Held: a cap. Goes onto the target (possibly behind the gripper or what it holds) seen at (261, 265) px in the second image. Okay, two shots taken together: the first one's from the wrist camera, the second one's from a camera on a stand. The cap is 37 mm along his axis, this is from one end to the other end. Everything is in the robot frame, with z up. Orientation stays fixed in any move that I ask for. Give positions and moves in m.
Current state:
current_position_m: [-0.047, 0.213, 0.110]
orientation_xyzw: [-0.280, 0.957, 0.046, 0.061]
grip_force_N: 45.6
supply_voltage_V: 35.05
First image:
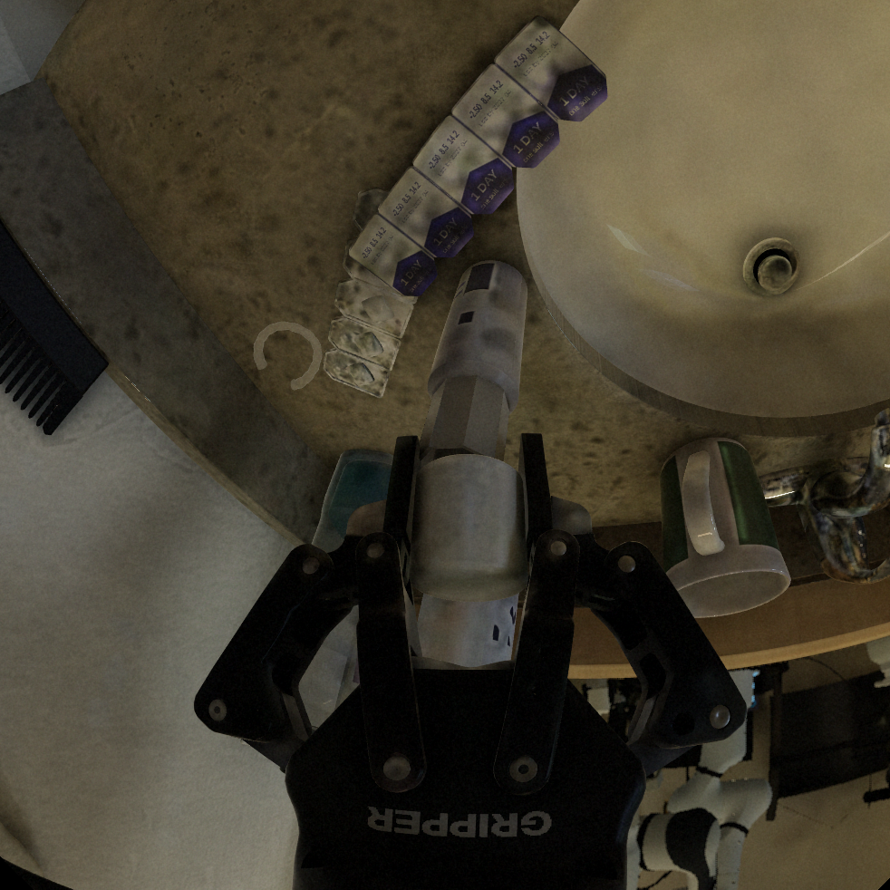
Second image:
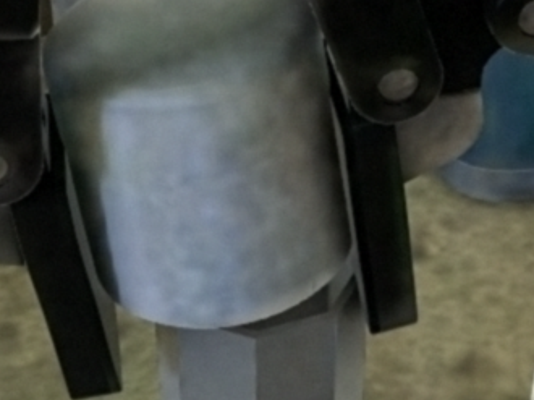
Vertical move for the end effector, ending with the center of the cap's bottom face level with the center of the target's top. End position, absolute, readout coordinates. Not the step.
[-0.047, 0.213, 0.105]
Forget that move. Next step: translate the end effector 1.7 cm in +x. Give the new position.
[-0.030, 0.213, 0.110]
